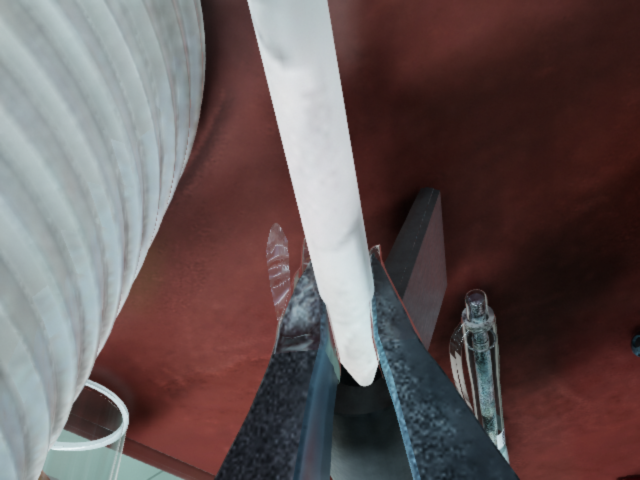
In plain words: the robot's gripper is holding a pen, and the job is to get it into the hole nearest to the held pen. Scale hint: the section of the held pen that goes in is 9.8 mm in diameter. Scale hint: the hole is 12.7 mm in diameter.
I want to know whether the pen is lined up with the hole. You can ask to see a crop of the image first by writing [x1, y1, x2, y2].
[250, 260, 470, 480]
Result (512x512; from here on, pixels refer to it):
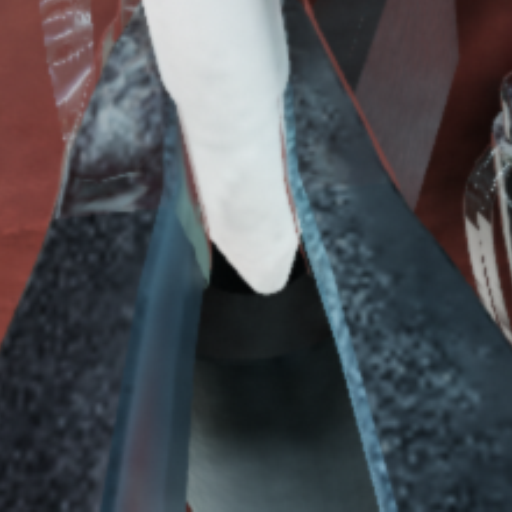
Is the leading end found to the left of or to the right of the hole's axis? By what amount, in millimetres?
Right, 0.5 mm
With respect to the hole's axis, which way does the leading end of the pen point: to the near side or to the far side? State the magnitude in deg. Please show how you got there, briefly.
Leading end at (267, 277)
30 mm back along its center line: (221, 50)
If it were straight, that would be at (218, 48)
The difference has a component of 3.0 px to the near side
At about 9.73 px/mm, that's 3.0 / 9.73 = 0.3 mm
Its tail end leans asin(0.3 / 30) = 1° that way, so its leading end points to the far side
Answer: Far side, 1°
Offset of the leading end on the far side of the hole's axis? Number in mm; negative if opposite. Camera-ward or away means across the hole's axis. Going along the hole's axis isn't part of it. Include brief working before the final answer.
Leading end at (267, 277), hole at (253, 235)
Gap along the axis ≈ 2.4 mm
Pushed straight in, it lands at (271, 292)
Its miss has a component of 59.6 px to the near side
Scale that way ≈ 9.2 px/mm
Offset = 59.6 / 9.2 = 6.5 mm
Answer: -6.5
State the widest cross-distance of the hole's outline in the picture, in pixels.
140 px
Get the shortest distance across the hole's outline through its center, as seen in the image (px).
113 px
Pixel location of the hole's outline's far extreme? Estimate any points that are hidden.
(241, 181)
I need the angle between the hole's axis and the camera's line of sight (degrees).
37°
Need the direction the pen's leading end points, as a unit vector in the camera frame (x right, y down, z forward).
[0.16, 0.70, 0.70]
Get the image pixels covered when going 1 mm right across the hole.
11.0
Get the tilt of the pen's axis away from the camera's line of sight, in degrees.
35°
